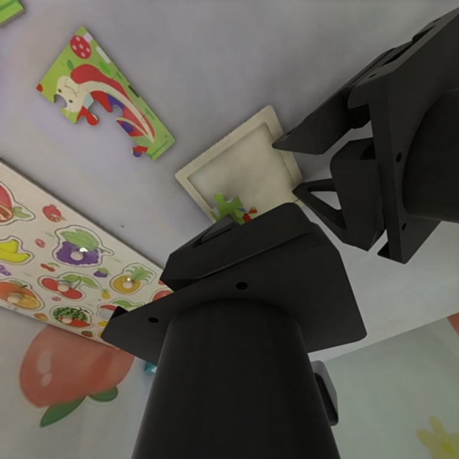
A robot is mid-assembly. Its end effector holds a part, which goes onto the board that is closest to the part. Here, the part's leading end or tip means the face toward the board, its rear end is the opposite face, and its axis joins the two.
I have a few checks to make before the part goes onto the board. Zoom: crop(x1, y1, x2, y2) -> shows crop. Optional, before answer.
crop(80, 70, 340, 330)
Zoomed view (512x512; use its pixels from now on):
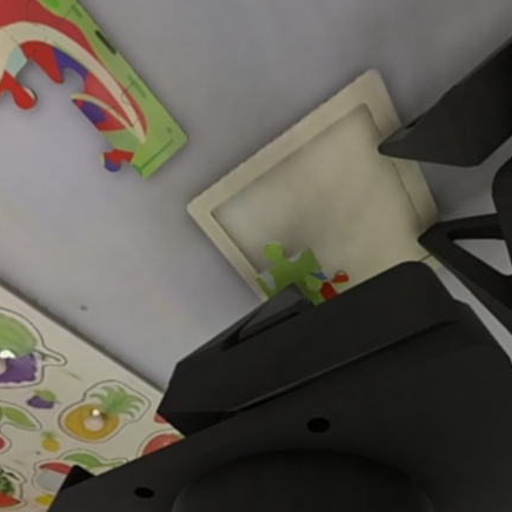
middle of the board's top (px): x=328, y=231
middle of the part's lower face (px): x=298, y=287
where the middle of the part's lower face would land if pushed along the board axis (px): x=293, y=257
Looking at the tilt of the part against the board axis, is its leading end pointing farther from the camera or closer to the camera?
farther
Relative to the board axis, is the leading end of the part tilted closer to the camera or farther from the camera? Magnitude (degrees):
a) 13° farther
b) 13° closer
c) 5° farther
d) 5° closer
c
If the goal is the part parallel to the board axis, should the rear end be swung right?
yes
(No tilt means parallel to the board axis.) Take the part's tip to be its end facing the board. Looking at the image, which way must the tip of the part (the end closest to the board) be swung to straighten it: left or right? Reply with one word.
left
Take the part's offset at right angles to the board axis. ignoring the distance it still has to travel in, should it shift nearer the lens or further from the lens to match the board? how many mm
nearer the lens, 7 mm
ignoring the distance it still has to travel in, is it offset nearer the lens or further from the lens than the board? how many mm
further from the lens, 7 mm
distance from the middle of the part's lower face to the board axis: 24 mm
